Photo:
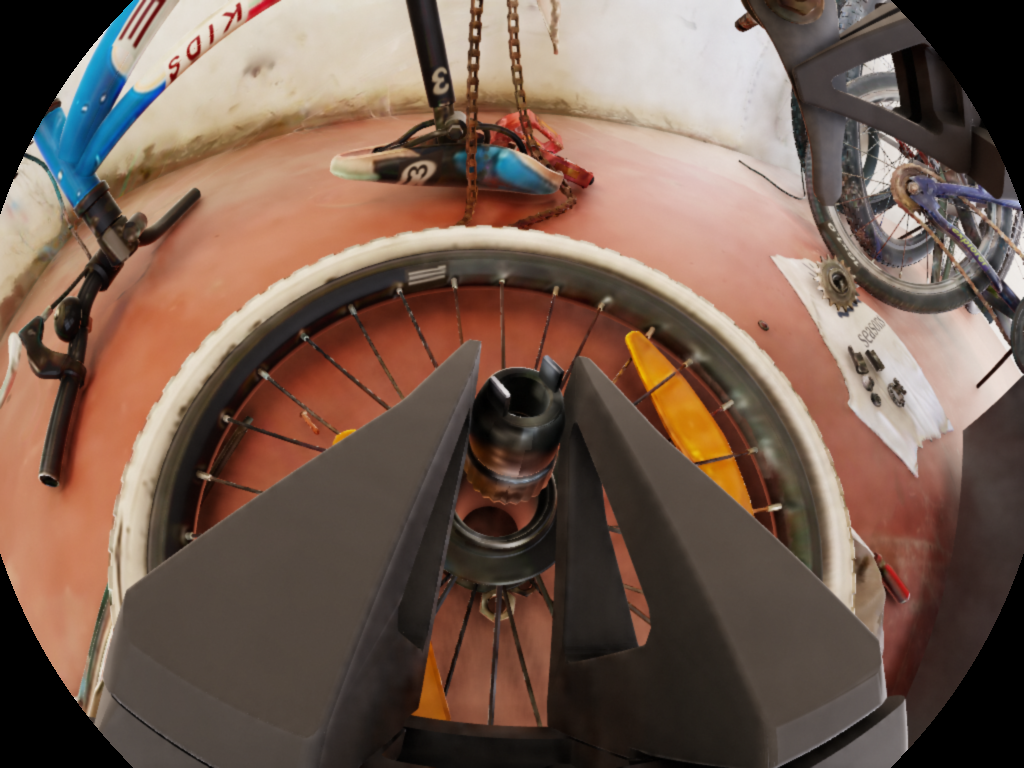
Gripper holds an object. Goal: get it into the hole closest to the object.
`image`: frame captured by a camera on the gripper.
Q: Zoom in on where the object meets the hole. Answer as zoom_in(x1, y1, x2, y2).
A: zoom_in(370, 280, 650, 560)
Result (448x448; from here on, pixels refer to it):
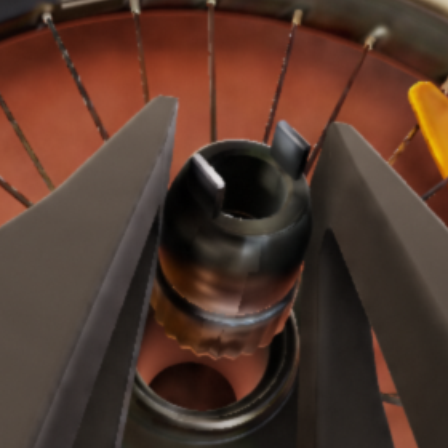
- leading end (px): [218, 303]
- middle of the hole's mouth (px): [202, 333]
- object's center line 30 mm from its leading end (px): [244, 187]
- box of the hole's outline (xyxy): [115, 256, 288, 418]
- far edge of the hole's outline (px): [217, 258]
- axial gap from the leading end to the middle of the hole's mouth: 16.7 mm
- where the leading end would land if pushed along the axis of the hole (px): [211, 335]
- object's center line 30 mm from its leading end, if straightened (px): [237, 212]

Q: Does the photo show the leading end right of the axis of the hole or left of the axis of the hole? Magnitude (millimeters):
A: right, 1.7 mm

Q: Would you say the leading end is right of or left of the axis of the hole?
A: right

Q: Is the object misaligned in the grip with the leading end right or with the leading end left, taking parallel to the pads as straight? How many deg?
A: right, 1°

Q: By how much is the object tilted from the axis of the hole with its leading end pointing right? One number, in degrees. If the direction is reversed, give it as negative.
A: -1

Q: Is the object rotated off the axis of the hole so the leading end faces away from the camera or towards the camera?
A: towards
